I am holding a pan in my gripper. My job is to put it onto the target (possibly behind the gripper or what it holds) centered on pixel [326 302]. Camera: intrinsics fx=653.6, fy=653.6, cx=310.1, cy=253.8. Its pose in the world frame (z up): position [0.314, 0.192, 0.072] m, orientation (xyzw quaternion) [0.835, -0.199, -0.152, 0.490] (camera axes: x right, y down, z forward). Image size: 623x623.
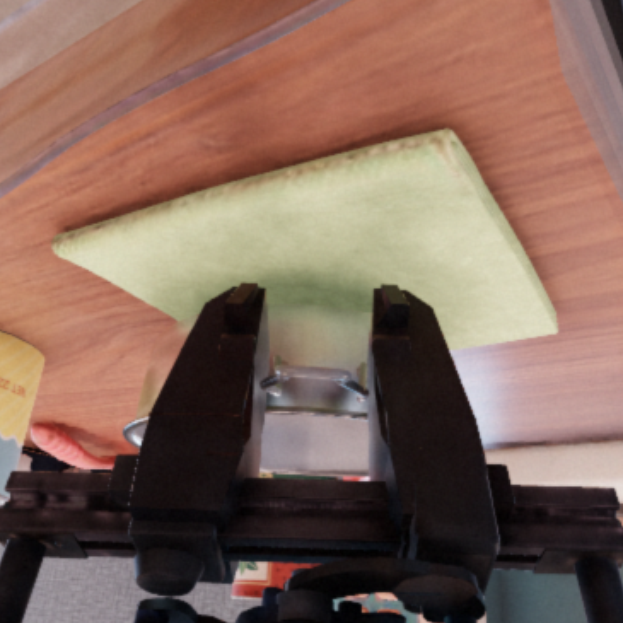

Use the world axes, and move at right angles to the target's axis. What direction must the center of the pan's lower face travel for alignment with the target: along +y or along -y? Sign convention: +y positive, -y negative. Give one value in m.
0.0190

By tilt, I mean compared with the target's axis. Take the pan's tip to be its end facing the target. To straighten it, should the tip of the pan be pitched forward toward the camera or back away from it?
The tip should be pitched back away from the camera.

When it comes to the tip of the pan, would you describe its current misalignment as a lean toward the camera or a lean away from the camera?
Toward

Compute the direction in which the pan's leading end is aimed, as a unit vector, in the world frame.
[0.01, 0.03, -1.00]

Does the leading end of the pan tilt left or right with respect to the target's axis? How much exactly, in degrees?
left, 0.6 degrees

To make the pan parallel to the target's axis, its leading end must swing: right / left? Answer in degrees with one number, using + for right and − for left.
0.6
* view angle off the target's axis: 65.9 degrees
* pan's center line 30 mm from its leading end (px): (298, 454)

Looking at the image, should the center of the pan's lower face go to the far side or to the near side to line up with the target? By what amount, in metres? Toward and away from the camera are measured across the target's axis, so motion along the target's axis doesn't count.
near side, 0.0253 m

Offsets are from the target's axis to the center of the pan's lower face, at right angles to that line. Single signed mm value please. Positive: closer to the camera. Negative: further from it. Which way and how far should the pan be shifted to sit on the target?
25.3
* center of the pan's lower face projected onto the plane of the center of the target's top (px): (305, 334)
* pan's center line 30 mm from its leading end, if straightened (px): (297, 453)
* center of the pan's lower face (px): (304, 354)
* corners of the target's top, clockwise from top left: (47, 256), (457, 148), (564, 341), (264, 376)
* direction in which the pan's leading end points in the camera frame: [0.05, -0.89, 0.44]

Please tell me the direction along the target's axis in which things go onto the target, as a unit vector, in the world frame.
[0.00, 0.00, -1.00]

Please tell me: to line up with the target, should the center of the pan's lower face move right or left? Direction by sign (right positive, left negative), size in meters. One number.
0.0058

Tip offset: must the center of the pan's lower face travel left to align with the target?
no
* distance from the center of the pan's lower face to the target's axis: 0.0259 m
